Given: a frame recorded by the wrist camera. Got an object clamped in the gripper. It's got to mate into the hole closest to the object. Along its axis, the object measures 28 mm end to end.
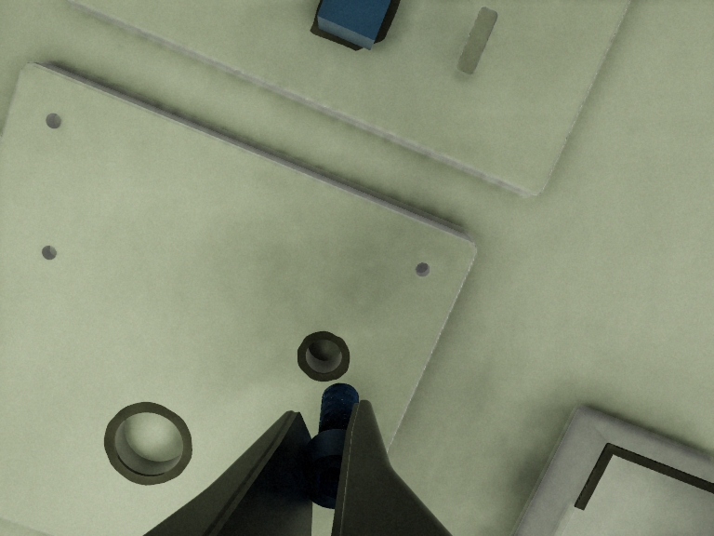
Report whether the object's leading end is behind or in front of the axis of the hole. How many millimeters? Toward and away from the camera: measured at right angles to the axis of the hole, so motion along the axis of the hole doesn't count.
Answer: 4.9 mm behind
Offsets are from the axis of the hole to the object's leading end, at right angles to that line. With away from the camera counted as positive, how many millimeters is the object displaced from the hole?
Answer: 4.9 mm
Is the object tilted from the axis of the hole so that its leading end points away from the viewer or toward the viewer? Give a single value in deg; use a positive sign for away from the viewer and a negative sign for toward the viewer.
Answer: -11.2
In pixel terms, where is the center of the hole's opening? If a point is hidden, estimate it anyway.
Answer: [323, 357]
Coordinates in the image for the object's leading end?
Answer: [340, 397]
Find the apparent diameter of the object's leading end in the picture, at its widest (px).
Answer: 37
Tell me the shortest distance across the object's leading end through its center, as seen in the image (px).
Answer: 31
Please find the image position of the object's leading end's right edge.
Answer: [358, 398]
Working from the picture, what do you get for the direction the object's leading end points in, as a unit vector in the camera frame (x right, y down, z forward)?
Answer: [0.01, -0.38, 0.92]
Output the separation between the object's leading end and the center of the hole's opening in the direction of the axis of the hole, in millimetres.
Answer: 12.2
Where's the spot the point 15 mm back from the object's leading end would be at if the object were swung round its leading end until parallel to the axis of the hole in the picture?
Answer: [339, 426]
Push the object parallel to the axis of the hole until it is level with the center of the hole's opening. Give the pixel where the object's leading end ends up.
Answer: [341, 377]
